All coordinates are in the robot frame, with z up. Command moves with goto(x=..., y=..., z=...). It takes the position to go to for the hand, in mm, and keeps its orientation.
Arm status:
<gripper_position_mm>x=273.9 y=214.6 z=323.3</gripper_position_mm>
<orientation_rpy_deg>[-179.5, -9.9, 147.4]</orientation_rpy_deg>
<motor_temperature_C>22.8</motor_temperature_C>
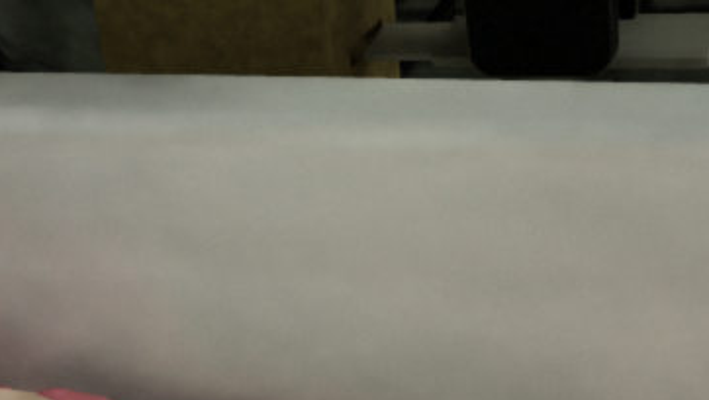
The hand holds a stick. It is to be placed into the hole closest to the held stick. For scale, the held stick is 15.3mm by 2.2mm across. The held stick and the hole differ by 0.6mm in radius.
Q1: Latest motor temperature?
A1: 22.8 C
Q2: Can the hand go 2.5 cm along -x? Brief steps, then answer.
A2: Now at x=273.9 y=214.6 z=323.3
Move by x=-25.0 y=0.0 z=0.0
x: 273.9 - 25.0 = 248.9
y: 214.6 + 0.0 = 214.6
z: 323.3 + 0.0 = 323.3
Answer: goto(x=248.9, y=214.6, z=323.3)
